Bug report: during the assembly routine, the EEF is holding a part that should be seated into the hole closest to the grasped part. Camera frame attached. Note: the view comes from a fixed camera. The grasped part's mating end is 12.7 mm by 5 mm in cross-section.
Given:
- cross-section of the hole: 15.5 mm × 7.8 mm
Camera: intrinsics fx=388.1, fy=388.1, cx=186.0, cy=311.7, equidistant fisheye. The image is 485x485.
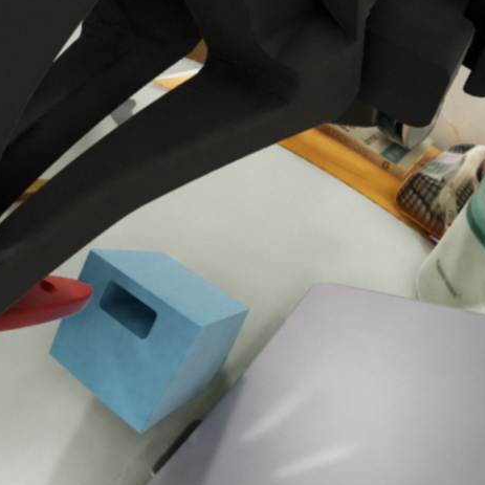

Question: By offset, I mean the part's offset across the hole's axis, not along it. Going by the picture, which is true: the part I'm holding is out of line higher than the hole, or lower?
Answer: higher
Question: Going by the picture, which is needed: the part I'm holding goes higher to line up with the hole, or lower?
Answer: lower
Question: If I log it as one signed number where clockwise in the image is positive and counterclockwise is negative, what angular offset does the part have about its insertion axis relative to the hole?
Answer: 7°
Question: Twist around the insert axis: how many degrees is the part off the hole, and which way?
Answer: 7°, clockwise
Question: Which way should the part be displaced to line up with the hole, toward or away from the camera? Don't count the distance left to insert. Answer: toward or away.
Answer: toward
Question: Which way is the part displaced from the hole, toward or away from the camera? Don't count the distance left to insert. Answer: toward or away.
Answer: away
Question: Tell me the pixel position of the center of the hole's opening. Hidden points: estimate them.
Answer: (126, 309)
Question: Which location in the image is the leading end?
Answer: (87, 294)
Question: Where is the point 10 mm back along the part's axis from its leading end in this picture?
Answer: (57, 296)
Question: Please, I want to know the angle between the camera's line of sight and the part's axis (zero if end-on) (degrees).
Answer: 39°
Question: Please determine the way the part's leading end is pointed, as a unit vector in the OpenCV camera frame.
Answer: [0.41, -0.06, 0.91]
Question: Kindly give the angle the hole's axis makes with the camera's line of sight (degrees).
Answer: 35°
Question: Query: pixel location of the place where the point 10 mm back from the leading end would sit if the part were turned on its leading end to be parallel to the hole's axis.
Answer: (57, 298)
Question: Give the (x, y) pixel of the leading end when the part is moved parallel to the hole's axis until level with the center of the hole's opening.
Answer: (102, 292)
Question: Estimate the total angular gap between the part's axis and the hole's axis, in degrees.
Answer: 3°
